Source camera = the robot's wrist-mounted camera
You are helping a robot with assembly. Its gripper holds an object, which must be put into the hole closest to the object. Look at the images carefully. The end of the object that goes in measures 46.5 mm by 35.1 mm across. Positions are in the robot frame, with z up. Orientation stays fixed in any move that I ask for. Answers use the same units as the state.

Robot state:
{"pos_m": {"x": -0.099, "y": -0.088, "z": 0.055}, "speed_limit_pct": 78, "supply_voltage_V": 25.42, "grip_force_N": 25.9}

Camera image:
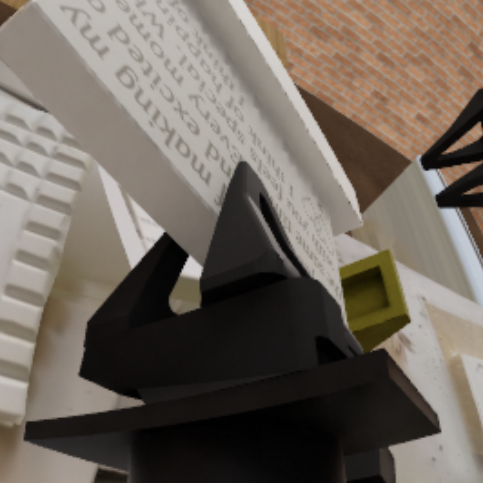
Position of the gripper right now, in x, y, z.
{"x": -0.099, "y": -0.088, "z": 0.055}

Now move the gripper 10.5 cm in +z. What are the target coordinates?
{"x": -0.099, "y": -0.088, "z": 0.160}
